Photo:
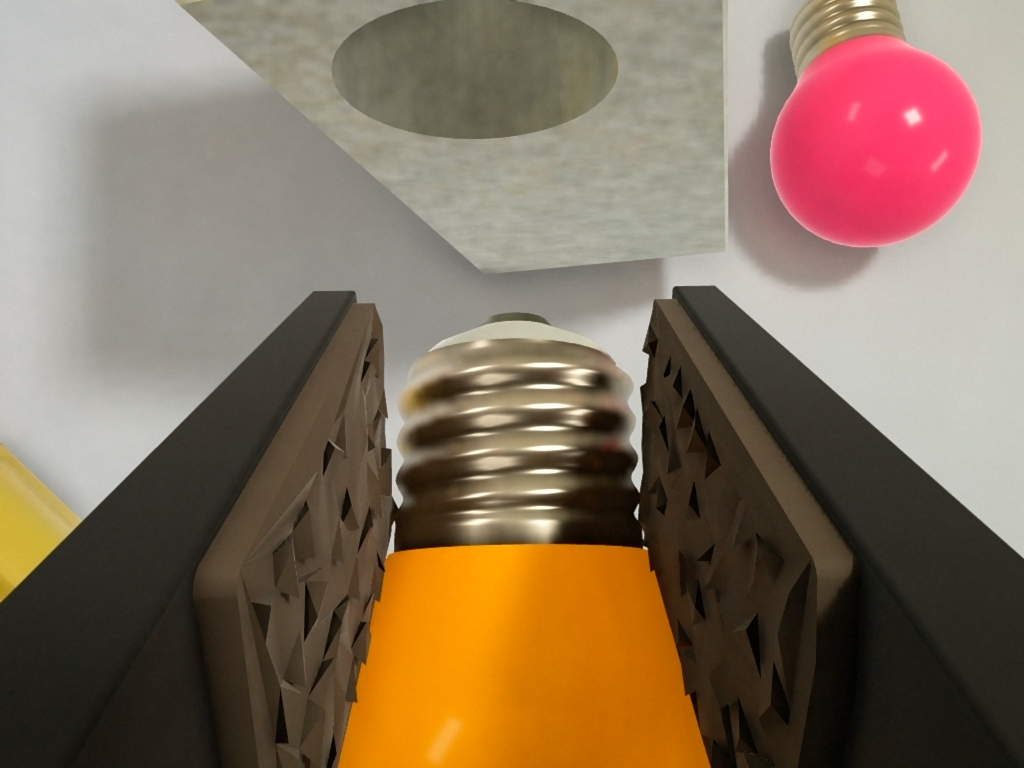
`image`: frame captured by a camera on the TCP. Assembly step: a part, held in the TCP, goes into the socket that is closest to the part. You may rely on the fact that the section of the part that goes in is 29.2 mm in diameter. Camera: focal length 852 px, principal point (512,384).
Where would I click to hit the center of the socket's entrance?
(475,80)
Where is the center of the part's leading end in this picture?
(514,318)
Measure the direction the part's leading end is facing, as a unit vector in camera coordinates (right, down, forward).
[-0.01, -0.97, 0.26]
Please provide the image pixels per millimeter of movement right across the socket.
8.4
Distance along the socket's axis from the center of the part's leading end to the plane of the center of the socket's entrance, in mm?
30.3 mm
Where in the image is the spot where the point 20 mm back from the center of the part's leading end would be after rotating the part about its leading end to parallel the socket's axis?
(520,505)
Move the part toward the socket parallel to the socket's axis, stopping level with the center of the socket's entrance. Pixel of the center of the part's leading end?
(507,53)
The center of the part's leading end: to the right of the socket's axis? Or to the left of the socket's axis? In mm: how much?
Right, 3.7 mm
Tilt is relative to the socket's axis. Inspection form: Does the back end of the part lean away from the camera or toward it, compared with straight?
The back end leans 7.7° toward the camera.
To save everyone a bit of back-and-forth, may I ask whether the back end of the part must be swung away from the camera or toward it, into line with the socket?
Away
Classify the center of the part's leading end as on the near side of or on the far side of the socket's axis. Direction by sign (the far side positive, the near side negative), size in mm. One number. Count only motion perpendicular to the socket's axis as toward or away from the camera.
-6.1
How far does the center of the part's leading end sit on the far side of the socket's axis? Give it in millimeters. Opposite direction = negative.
-6.1
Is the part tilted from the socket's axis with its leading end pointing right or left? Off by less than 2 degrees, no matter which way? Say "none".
none
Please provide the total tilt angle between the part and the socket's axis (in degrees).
7.8 degrees
